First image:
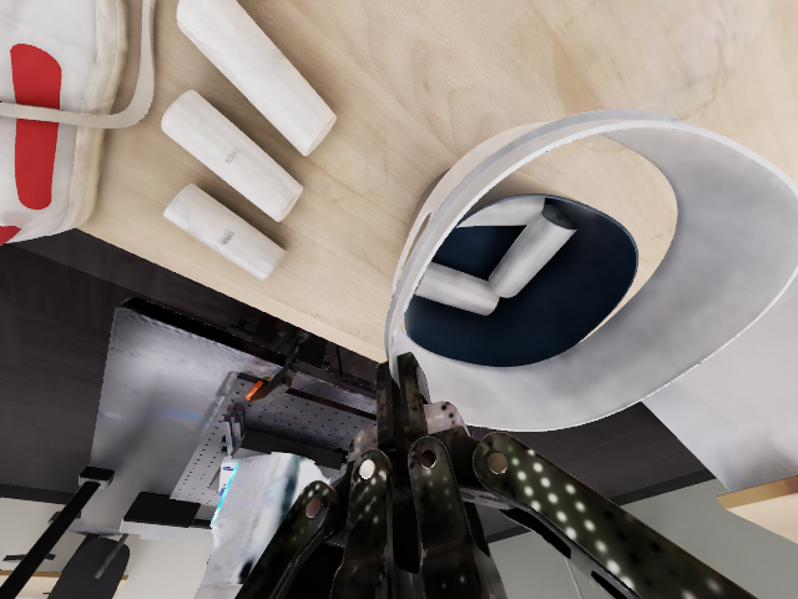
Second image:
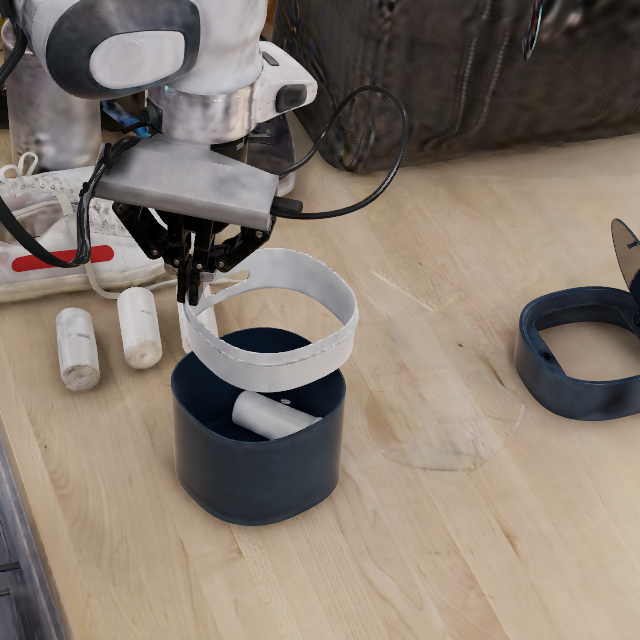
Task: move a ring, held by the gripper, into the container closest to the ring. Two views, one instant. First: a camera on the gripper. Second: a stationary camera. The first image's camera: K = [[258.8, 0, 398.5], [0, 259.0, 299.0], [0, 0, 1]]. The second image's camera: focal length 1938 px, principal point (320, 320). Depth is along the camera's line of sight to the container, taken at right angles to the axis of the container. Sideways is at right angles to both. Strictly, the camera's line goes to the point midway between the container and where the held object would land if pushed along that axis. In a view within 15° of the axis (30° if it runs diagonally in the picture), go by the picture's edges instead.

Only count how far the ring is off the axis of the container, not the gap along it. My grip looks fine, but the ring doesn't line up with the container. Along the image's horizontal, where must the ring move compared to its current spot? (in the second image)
To the left of it.
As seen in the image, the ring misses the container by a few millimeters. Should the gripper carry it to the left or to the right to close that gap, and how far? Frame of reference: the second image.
To the left, 9.1 mm
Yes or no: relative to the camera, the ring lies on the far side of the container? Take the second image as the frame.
Yes
